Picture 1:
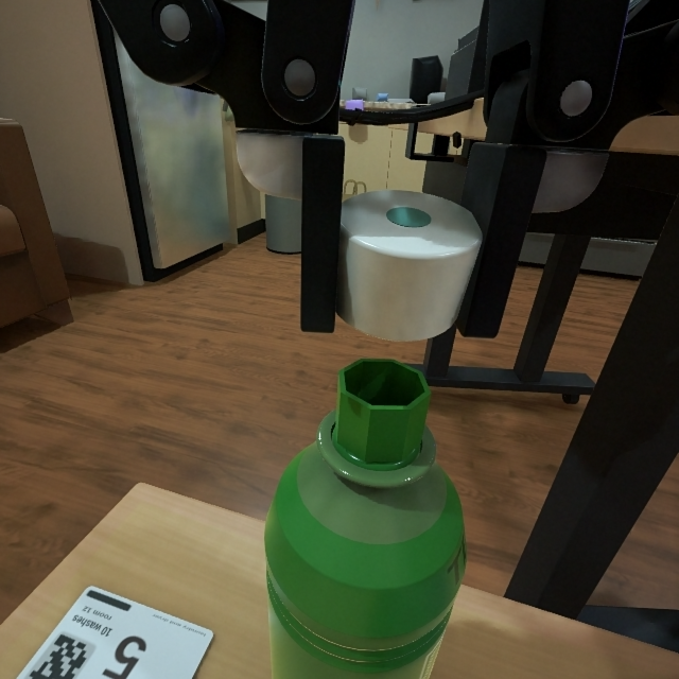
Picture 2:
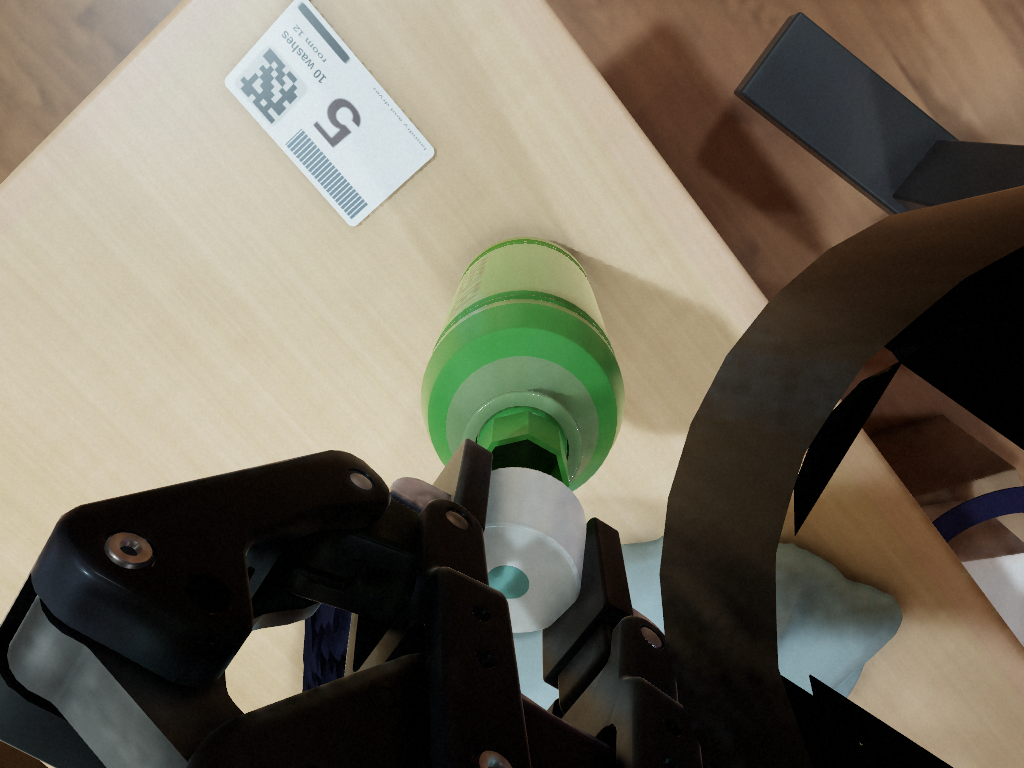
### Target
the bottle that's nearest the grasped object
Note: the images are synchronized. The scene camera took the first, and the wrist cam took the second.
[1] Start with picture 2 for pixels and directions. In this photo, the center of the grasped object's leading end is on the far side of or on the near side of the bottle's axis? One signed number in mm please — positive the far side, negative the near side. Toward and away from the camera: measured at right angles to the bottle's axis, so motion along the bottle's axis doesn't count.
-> -0.3
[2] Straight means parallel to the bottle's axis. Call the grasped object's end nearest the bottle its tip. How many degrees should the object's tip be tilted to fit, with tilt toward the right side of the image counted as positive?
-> -7°
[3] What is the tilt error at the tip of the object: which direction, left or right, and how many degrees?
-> Right, 7°
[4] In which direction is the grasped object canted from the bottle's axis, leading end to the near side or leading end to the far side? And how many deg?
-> Near side, 11°
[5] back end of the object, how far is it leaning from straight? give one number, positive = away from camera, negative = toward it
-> +11°
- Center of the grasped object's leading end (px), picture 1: [393, 300]
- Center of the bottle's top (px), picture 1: [383, 381]
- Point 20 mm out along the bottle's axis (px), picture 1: [392, 311]
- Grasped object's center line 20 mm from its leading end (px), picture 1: [408, 219]
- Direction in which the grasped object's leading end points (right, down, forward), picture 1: [-0.06, 0.75, 0.66]
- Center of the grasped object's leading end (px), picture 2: [521, 519]
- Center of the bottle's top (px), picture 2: [521, 478]
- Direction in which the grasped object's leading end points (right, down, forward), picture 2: [0.14, -0.49, 0.86]
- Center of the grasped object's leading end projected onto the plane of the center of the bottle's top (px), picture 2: [521, 477]
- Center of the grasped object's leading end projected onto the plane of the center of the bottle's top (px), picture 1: [383, 380]
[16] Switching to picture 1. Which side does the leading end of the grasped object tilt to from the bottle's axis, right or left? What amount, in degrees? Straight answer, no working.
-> Left, 2°
